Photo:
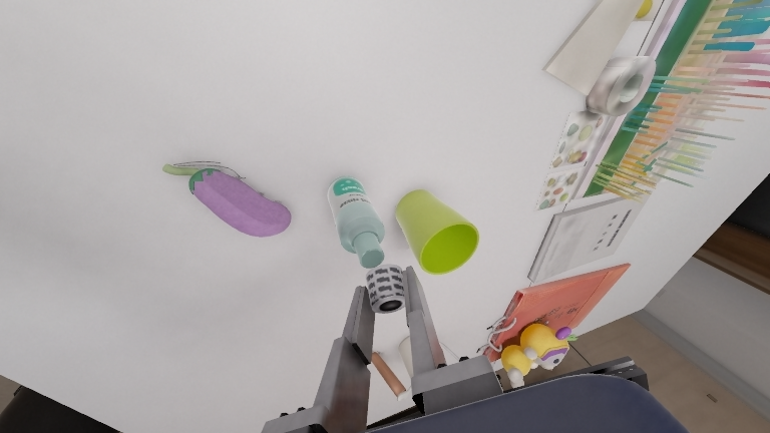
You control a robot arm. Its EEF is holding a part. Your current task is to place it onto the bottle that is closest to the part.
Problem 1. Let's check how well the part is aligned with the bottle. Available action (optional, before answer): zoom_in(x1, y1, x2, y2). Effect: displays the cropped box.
zoom_in(330, 230, 440, 340)
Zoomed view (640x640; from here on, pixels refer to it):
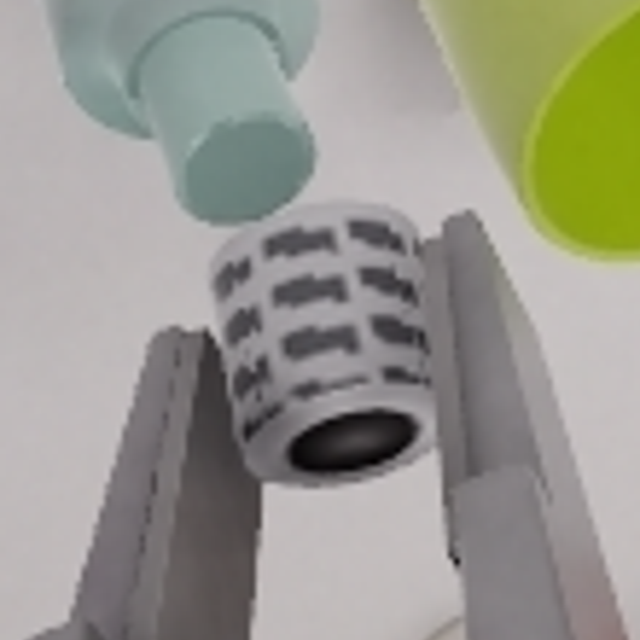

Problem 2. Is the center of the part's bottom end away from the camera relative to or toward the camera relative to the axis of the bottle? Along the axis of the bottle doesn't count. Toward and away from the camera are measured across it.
away

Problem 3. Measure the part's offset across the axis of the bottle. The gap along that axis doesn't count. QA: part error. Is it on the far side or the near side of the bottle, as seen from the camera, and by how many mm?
Far side, 2 mm

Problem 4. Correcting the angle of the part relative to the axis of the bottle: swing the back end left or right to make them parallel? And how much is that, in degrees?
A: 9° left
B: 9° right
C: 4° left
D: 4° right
B

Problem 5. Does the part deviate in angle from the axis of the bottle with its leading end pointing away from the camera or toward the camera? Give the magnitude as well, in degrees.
toward, 9°
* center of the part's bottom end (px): (314, 264)
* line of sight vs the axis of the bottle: 45°
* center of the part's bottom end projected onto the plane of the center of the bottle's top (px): (274, 169)
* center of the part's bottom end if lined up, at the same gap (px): (284, 265)
